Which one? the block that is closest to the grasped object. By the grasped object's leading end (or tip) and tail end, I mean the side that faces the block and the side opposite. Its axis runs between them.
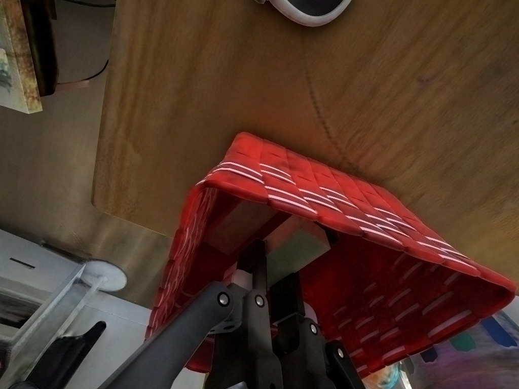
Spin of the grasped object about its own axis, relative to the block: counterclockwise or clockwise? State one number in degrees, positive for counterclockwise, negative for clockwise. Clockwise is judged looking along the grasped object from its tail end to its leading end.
1
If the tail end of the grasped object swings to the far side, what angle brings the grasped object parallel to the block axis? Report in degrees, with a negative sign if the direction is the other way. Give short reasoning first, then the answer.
If it were straight, the grasped object would be seen about 48° from end-on
It's seen about 48° from end-on
Its tail end leans 48 - 48 = 0°
=> 0
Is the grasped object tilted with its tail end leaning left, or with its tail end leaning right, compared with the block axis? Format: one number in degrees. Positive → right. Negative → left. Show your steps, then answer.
Leading end at (270, 252)
10 mm back along its center line: (270, 264)
If it were straight, that would be at (270, 264)
The difference has a component of 0.1 px right
At about 1.56 px/mm, that's 0.1 / 1.56 = 0.1 mm
Its tail end leans asin(0.1 / 10) = 1° that way, so its leading end points left
=> 1
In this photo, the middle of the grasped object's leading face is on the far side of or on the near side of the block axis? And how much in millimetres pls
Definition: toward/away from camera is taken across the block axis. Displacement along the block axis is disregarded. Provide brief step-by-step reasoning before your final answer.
Leading end at (270, 252), block at (244, 221)
Gap along the axis ≈ 18.2 mm
Pushed straight on, it lands at (270, 234)
Its miss has a component of 10.8 px to the far side
Scale that way ≈ 1.02 px/mm
Offset = 10.8 / 1.02 = 10.6 mm
=> far side, 10.6 mm
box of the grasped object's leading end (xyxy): [224, 210, 324, 284]
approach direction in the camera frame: [0.03, -0.54, 0.84]
